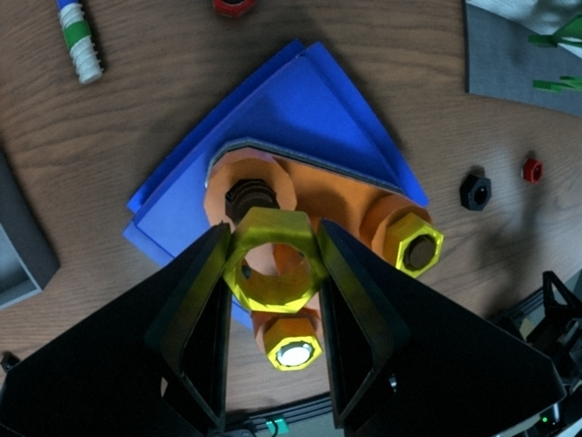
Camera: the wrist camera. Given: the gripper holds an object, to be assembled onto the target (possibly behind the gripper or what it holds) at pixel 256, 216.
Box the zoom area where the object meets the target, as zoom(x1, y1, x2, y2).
zoom(170, 140, 340, 310)
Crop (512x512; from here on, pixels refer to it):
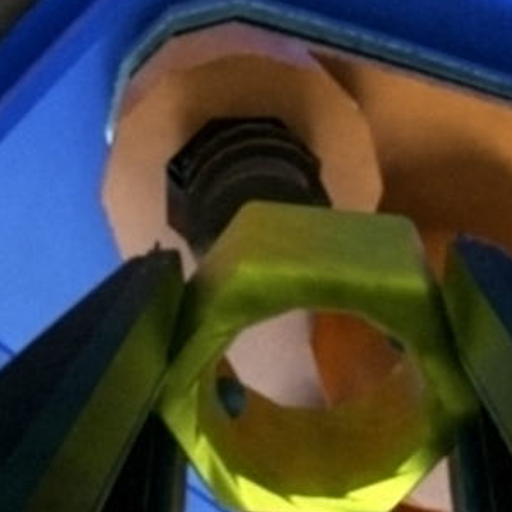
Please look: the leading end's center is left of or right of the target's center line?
Right
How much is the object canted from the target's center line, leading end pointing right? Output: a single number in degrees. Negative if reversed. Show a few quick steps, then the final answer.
Leading end at [313, 327]
10 mm back along its center line: [314, 375]
If it were straight, that would be at [329, 373]
The difference has a component of 14.6 px left
At about 9.64 px/mm, that's 14.6 / 9.64 = 1.5 mm
Its back end leans asin(1.5 / 10) = 9° that way, so its leading end points right
Answer: 9
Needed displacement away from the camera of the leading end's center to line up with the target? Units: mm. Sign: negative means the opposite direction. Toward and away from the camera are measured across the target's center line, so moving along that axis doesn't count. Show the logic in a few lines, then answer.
Leading end at [313, 327], target at [260, 229]
Gap along the axis ≈ 20.4 mm
Pushed straight on, it lands at [289, 254]
Its miss has a component of 32.3 px away from the camera
Scale that way ≈ 6.86 px/mm
Offset = 32.3 / 6.86 = 4.7 mm
Answer: -4.7
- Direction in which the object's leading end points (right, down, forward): [-0.06, -0.41, 0.91]
